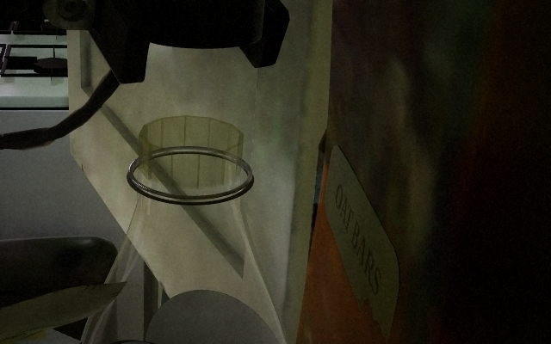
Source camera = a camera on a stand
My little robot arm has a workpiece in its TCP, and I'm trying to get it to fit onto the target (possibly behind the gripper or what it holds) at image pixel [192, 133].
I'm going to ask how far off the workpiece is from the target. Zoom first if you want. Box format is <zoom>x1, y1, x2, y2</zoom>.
<zoom>100, 0, 310, 210</zoom>
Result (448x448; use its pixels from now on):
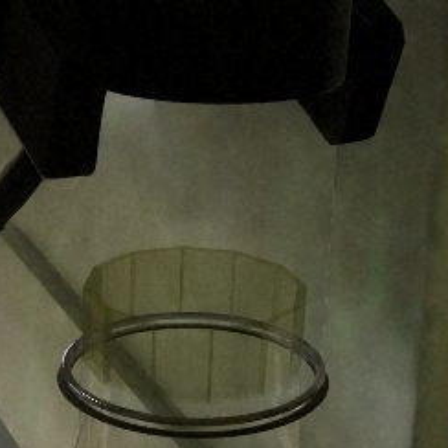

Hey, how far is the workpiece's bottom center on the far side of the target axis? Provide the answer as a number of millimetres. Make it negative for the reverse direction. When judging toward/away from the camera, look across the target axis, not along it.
6.0

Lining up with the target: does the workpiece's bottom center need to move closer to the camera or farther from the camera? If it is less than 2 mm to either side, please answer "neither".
closer

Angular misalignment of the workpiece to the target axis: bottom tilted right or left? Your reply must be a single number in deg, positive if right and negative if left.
1

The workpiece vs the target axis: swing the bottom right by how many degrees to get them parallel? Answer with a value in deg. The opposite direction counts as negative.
-1

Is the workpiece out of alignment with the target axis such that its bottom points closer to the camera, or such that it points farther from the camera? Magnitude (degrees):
3° closer

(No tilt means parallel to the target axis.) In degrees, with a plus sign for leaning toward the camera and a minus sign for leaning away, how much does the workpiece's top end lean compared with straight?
-3°
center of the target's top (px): (196, 285)
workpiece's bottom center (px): (213, 76)
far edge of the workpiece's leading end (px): (213, 50)
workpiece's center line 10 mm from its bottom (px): (214, 7)
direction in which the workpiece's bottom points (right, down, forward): [-0.05, 0.93, 0.36]
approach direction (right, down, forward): [-0.07, 0.91, 0.42]
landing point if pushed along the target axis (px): (207, 270)
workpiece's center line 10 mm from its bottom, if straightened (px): (215, 8)
